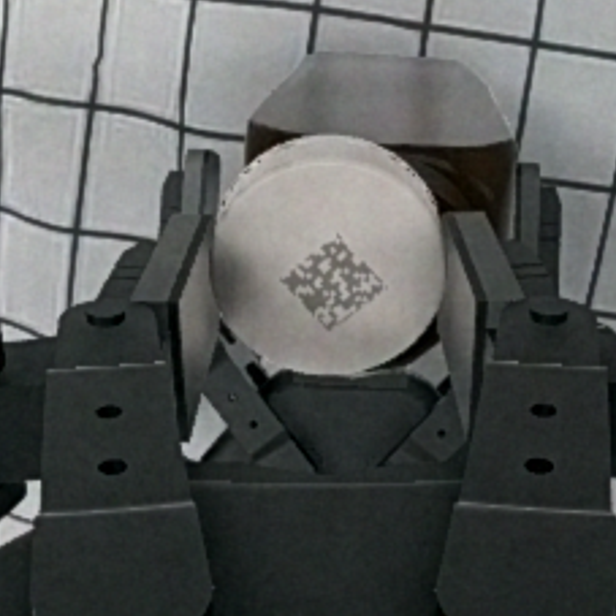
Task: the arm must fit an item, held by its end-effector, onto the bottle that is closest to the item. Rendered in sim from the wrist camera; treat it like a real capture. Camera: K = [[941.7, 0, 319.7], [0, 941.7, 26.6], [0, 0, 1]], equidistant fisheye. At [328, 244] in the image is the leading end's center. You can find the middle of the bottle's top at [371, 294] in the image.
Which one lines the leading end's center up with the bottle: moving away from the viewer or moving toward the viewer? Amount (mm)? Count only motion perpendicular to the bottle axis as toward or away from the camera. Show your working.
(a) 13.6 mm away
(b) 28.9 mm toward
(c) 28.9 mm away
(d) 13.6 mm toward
Leading end at [328, 244], bottle at [371, 294]
Gap along the axis ≈ 13.2 mm
Pushed straight on, it lands at [333, 221]
Its miss has a component of 68.4 px toward the viewer
Scale that way ≈ 5.04 px/mm
Offset = 68.4 / 5.04 = 13.6 mm
So: a
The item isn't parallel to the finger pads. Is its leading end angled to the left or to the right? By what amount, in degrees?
0 deg
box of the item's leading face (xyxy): [214, 134, 442, 346]
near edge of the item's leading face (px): [340, 134]
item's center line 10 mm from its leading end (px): [328, 266]
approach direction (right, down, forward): [0.07, -0.10, 0.99]
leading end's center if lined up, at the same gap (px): [370, 322]
